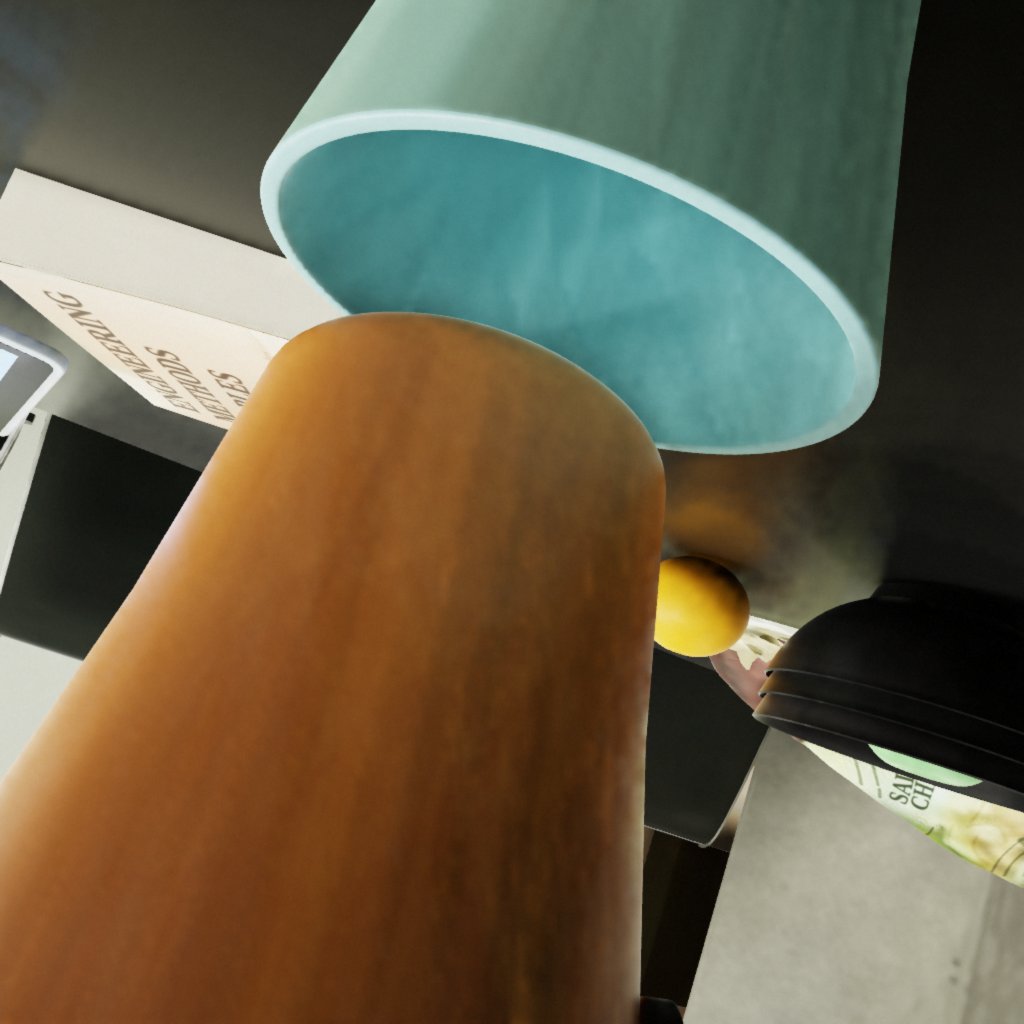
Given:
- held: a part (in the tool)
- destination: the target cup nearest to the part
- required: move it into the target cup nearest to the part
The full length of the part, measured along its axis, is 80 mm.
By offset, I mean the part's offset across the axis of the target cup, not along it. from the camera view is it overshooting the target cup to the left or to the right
to the left
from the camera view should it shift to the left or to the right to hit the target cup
to the right
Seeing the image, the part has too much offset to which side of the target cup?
The left
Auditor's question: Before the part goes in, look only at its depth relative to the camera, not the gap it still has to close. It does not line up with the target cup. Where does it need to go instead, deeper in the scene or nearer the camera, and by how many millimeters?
Nearer the camera, 20.8 mm
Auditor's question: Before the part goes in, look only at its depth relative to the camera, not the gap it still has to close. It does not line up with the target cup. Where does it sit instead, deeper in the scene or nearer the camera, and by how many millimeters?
Deeper in the scene, 20.8 mm
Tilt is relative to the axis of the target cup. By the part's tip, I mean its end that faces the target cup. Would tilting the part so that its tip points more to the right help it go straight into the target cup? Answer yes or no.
yes
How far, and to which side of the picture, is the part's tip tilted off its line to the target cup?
3° to the left
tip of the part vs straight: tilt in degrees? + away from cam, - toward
+15°
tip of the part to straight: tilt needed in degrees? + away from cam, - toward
-15°
